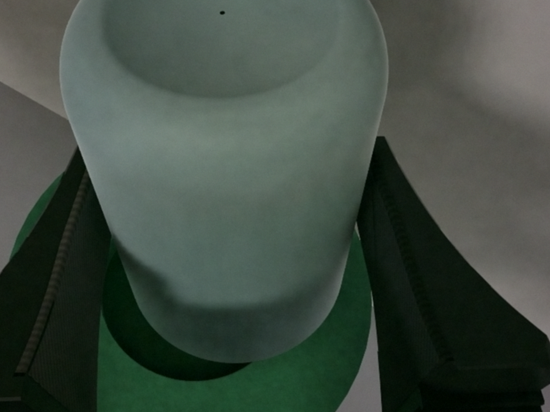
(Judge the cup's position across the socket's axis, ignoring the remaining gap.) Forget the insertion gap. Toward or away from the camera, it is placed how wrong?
Too far away from the camera
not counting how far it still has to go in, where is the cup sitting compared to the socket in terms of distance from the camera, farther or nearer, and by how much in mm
farther, 3.3 mm
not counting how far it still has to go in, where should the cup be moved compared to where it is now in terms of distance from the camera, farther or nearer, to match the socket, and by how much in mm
nearer, 3.3 mm
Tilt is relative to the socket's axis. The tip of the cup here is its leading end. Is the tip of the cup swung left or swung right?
It's swung right.
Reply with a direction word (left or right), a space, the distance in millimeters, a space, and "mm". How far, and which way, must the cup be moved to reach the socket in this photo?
left 11.2 mm
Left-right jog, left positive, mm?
11.2 mm
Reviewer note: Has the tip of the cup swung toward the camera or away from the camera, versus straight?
The tip has swung 7.1° toward the camera.
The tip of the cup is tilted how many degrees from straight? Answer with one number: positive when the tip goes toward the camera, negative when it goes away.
+7.1°
